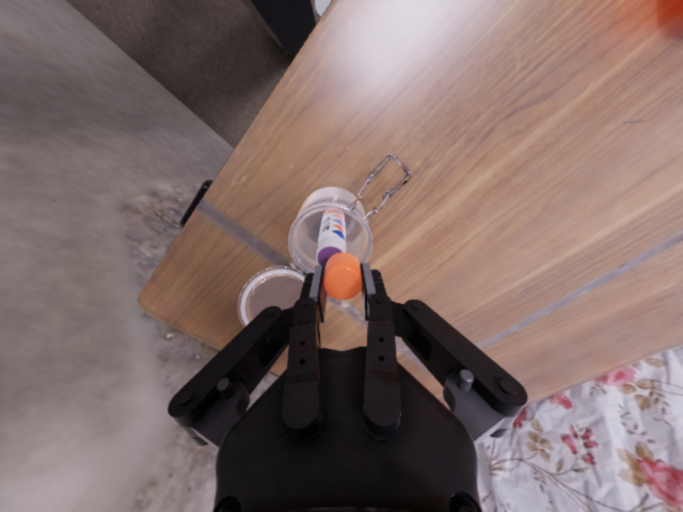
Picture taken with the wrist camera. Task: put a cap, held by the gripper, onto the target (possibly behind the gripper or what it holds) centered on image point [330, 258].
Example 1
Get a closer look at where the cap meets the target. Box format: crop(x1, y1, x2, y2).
crop(300, 210, 410, 320)
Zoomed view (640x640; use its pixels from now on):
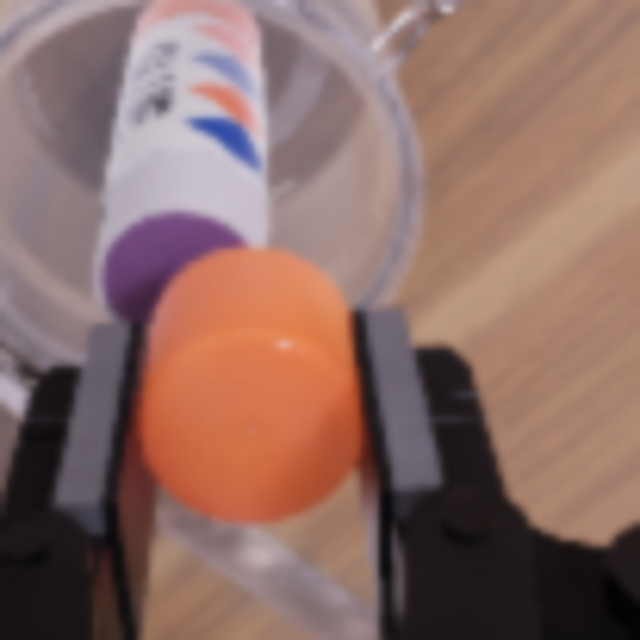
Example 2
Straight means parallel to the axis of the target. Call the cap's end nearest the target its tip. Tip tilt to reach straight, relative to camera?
6° toward the camera.
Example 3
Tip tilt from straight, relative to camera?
6° away from the camera.
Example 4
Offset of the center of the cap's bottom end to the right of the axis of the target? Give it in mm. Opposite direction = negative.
+10.1
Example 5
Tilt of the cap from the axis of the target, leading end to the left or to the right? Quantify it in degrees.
right, 1 degree
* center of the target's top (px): (180, 283)
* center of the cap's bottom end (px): (251, 338)
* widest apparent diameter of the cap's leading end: 201 px
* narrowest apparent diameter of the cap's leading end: 179 px
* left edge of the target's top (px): (92, 281)
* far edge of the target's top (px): (179, 356)
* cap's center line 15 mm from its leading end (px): (251, 393)
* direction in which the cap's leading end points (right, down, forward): [0.01, -0.41, 0.91]
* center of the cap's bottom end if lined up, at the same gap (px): (176, 336)
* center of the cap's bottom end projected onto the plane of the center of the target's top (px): (250, 285)
